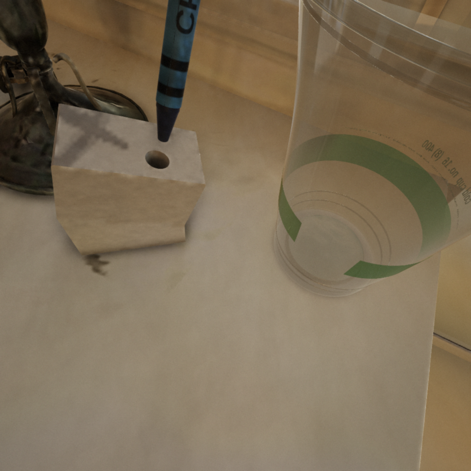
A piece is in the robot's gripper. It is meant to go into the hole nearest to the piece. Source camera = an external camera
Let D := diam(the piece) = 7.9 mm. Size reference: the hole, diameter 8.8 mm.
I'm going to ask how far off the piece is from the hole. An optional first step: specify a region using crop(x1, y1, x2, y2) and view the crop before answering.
crop(90, 50, 240, 200)
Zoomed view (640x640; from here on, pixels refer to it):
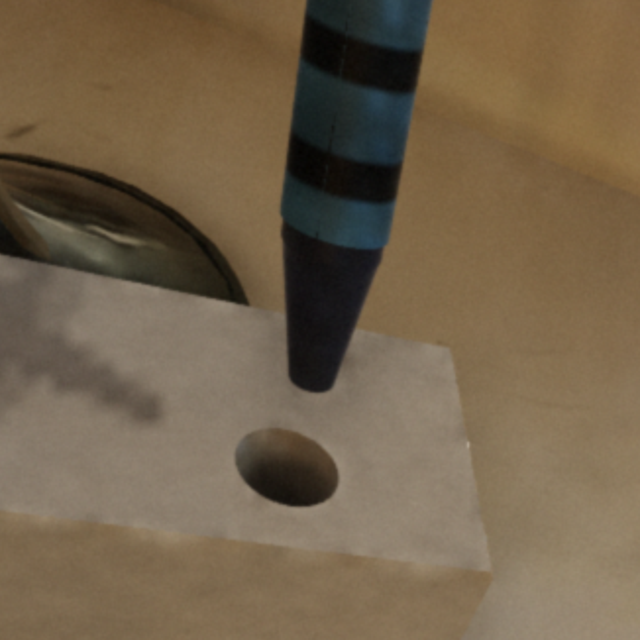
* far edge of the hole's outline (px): [297, 432]
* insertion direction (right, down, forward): [-0.41, 0.49, 0.77]
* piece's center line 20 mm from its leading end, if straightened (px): [376, 162]
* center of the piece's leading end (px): [310, 385]
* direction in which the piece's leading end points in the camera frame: [-0.30, 0.73, 0.61]
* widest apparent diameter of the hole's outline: 108 px
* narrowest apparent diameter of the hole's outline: 72 px
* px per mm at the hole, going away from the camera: 8.3
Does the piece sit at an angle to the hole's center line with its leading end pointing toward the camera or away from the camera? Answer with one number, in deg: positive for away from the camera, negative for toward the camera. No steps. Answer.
-16
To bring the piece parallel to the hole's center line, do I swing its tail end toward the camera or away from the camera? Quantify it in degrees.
toward, 16°
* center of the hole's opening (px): [287, 467]
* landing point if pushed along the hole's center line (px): [285, 469]
